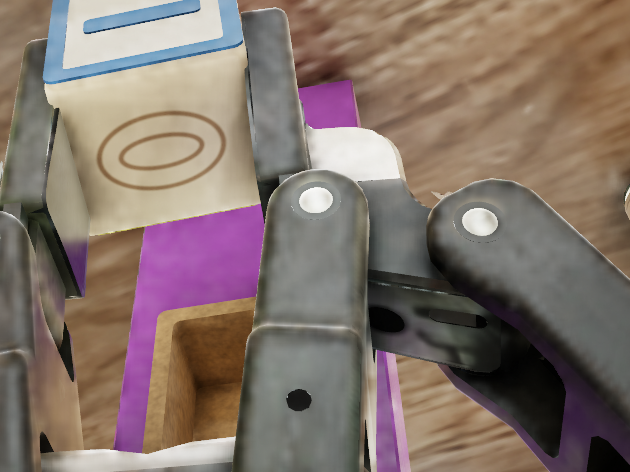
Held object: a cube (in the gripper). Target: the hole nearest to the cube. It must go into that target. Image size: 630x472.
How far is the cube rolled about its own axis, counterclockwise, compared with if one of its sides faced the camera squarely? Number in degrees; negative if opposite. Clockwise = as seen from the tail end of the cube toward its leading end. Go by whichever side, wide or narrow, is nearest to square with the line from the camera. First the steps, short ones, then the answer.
Across its leading end, its midline runs from (89, 185) to (260, 155)
Square to the camera, that would run from (89, 190) to (258, 150)
So it's rolled about 6° clockwise
Final answer: -6
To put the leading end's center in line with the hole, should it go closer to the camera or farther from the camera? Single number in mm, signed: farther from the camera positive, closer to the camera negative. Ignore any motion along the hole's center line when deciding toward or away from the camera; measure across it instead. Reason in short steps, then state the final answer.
Leading end at (174, 170), hole at (252, 373)
Gap along the axis ≈ 35.3 mm
Pushed straight in, it lands at (221, 320)
Its miss has a component of 60.5 px farther from the camera
Scale that way ≈ 4.04 px/mm
Offset = 60.5 / 4.04 = 15.0 mm
Final answer: -15.0
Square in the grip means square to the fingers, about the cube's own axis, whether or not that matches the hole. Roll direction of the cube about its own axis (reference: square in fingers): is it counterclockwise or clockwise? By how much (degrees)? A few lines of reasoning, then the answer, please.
Across its leading end, its midline runs from (89, 185) to (260, 155)
Square in the fingers, that would run from (89, 182) to (260, 158)
So it's rolled about 3° counterclockwise
Final answer: counterclockwise, 3°
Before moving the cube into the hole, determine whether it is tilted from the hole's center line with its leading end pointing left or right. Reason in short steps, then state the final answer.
Leading end at (174, 170)
30 mm back along its center line: (137, 15)
If it were straight, that would be at (126, 17)
The difference has a component of 11.6 px right
At about 6.49 px/mm, that's 11.6 / 6.49 = 1.8 mm
Its tail end leans asin(1.8 / 30) = 3° that way, so its leading end points left
Final answer: left
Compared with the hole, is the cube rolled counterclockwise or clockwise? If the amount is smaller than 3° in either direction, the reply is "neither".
counterclockwise
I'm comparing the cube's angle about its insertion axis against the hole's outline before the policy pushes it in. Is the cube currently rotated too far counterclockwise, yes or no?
Yes.
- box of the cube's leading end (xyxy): [86, 106, 270, 242]
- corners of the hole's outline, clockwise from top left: (173, 318), (335, 297), (346, 439), (160, 458)
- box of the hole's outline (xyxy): [160, 297, 346, 458]
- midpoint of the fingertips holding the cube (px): (162, 65)
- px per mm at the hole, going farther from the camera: 4.3
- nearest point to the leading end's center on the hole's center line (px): (205, 218)
